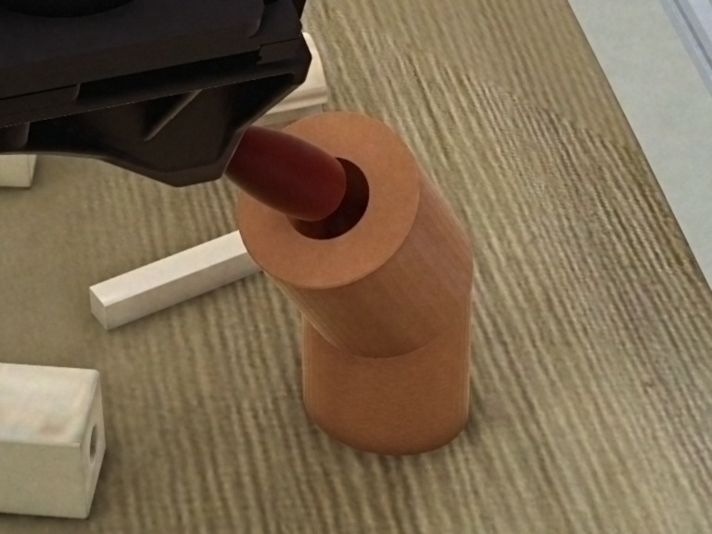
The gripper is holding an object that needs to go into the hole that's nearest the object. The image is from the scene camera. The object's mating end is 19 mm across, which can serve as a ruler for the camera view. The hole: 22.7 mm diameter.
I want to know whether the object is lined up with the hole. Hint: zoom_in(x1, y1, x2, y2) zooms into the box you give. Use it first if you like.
zoom_in(180, 70, 420, 310)
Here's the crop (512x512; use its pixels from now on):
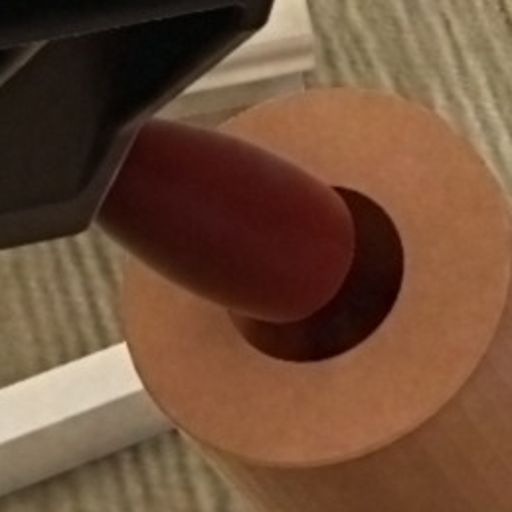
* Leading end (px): (293, 251)
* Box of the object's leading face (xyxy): [228, 178, 358, 324]
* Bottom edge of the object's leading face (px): (296, 323)
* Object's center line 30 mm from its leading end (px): (157, 185)
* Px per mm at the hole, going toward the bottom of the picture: 7.7
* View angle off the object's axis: 35°
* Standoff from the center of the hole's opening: 7 mm
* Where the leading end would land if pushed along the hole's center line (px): (310, 273)

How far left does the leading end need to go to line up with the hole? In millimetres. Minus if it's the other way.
0

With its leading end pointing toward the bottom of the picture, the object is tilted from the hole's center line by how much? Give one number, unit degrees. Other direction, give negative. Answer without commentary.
-6

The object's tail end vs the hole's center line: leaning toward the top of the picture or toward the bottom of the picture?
Down
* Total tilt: 15°
